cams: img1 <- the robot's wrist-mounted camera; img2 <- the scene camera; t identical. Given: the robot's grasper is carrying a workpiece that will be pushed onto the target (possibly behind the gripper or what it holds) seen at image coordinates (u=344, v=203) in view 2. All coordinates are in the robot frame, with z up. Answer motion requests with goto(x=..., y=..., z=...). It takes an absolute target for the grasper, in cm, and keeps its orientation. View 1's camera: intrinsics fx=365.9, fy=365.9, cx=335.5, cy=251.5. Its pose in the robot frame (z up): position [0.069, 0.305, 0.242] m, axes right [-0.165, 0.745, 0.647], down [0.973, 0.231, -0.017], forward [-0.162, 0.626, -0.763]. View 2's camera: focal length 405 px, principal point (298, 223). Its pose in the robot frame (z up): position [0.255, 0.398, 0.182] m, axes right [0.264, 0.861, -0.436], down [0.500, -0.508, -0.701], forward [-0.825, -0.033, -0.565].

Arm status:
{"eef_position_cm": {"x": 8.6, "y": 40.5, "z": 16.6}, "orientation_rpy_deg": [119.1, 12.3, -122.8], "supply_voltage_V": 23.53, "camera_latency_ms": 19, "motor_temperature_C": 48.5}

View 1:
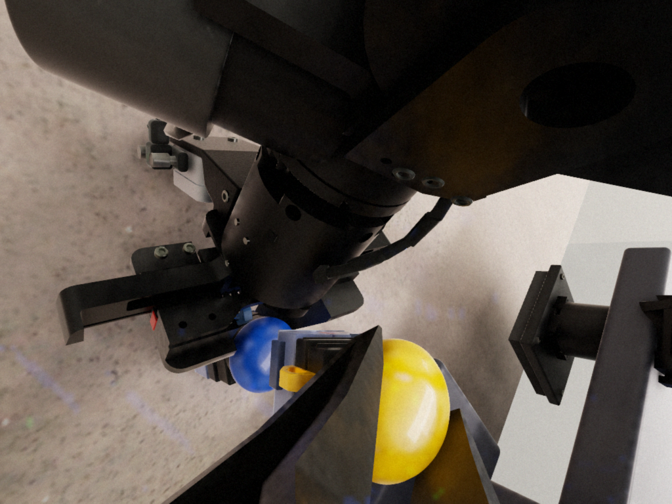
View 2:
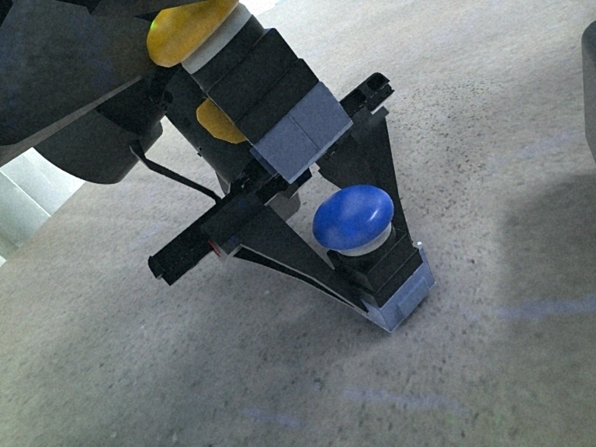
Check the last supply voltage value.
23.53 V
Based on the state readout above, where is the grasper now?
{"x": 8.6, "y": 40.5, "z": 16.6}
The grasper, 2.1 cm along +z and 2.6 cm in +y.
goto(x=8.6, y=43.1, z=18.7)
